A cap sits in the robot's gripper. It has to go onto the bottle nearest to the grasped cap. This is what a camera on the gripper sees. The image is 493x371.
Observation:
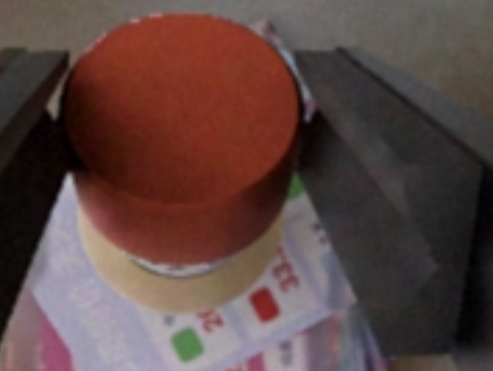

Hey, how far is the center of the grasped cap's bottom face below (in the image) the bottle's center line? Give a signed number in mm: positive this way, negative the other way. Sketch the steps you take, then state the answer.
Bottom at (182, 163), bottle at (181, 195)
Gap along the axis ≈ 32.4 mm
Pushed straight on, it lands at (181, 183)
Its miss has a component of 11.1 px up in the image
Scale that way ≈ 4.45 px/mm
Offset = 11.1 / 4.45 = 2.5 mm
=> -2.5

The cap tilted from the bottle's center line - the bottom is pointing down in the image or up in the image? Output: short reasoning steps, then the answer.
Bottom at (182, 163)
20 mm back along its center line: (181, 100)
If it were straight, that would be at (182, 146)
The difference has a component of 47.9 px up in the image
At about 6.26 px/mm, that's 47.9 / 6.26 = 7.7 mm
Its tail end leans asin(7.7 / 20) = 23° that way, so its bottom points down in the image
=> down

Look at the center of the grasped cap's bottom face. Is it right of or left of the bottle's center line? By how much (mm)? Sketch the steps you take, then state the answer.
Bottom at (182, 163), bottle at (181, 195)
Gap along the axis ≈ 32.4 mm
Pushed straight on, it lands at (181, 183)
Its miss has a component of 0.8 px right
Scale that way ≈ 4.48 px/mm
Offset = 0.8 / 4.48 = 0.2 mm
=> right, 0.2 mm

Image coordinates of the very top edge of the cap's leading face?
(182, 75)

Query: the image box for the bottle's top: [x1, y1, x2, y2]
[101, 116, 260, 274]

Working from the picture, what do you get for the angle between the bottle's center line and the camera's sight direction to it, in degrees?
6°
